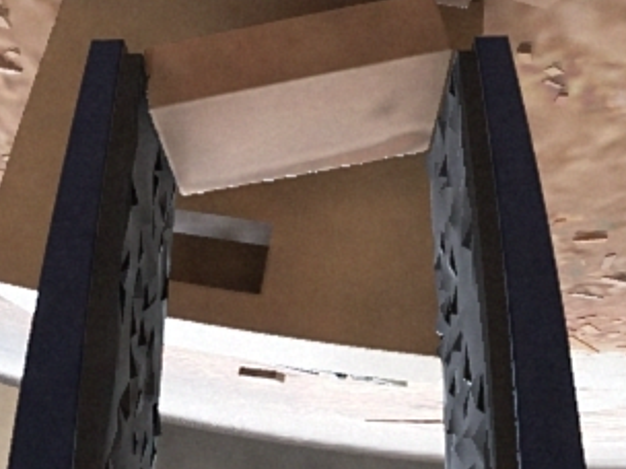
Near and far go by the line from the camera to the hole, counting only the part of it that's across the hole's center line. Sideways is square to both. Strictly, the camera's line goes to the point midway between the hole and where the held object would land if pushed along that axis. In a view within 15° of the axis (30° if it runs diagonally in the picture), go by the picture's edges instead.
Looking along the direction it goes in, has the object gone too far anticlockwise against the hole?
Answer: Yes
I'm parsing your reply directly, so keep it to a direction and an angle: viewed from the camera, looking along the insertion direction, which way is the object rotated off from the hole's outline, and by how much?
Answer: counterclockwise 19.5°
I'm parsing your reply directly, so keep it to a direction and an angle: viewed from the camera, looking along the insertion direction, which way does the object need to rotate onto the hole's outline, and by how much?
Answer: clockwise 19.5°
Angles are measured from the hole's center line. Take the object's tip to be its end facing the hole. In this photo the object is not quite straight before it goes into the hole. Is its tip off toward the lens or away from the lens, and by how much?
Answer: Toward the lens, 2.9°
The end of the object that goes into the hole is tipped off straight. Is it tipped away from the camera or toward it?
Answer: toward
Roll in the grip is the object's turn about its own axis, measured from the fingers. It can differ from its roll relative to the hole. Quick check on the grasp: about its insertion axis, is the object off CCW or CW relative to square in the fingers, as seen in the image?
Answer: CCW
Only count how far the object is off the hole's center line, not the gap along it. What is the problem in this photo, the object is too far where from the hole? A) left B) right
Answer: B
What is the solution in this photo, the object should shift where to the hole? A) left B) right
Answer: A
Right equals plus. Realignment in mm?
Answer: -25.3 mm
